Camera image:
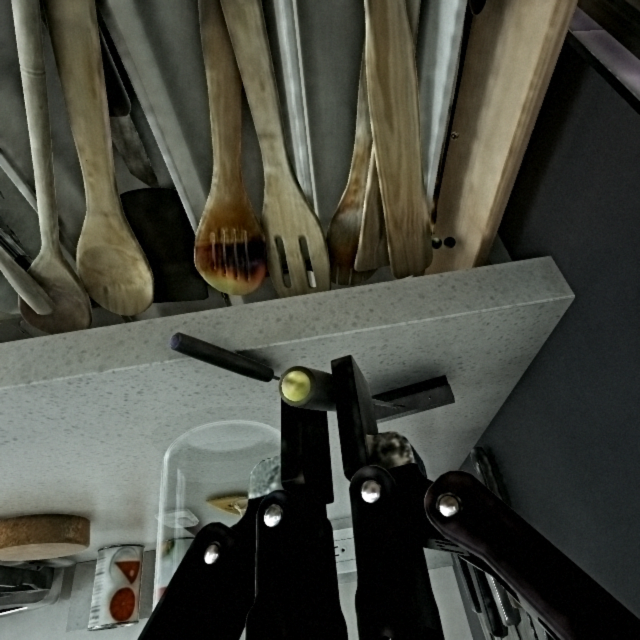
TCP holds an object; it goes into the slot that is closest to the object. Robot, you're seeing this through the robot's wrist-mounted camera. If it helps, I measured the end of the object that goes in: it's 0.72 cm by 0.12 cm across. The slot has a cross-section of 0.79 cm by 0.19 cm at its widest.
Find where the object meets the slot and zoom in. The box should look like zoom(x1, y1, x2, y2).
zoom(350, 360, 450, 460)
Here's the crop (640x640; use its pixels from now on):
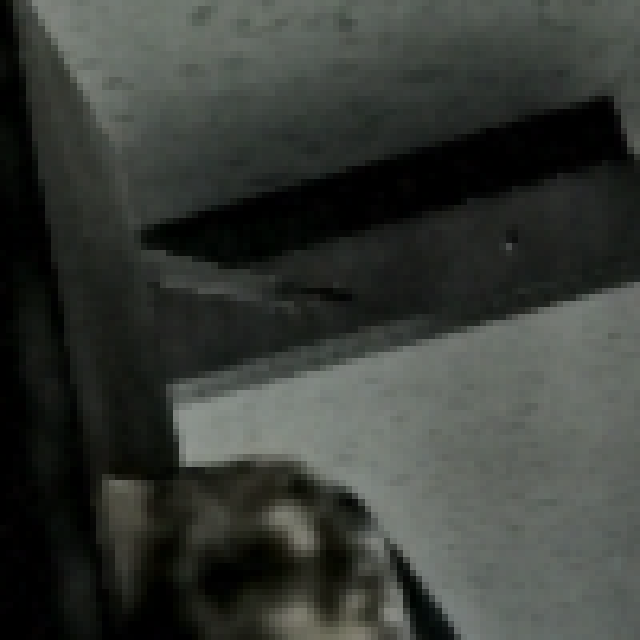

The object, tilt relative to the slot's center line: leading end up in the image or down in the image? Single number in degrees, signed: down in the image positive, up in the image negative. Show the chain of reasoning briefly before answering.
Leading end at (324, 301)
50 mm back along its center line: (263, 289)
If it were straight, that would be at (263, 260)
The difference has a component of 28.5 px down in the image
At about 10.03 px/mm, that's 28.5 / 10.03 = 2.8 mm
Its rear end leans asin(2.8 / 50) = 3° that way, so its leading end points up in the image
=> -3

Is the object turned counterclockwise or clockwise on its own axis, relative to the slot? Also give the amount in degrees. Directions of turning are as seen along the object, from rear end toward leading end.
6 degrees clockwise

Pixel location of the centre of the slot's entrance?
(304, 297)

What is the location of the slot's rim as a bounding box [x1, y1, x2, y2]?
[272, 283, 336, 311]

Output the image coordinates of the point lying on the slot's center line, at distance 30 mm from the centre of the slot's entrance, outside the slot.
(267, 274)

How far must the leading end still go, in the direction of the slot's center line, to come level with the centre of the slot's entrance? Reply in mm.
Can't tell exactly from nearly end-on: about 0 to 14 mm. A side view would settle it.

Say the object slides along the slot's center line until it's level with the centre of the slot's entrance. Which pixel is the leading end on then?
(327, 303)
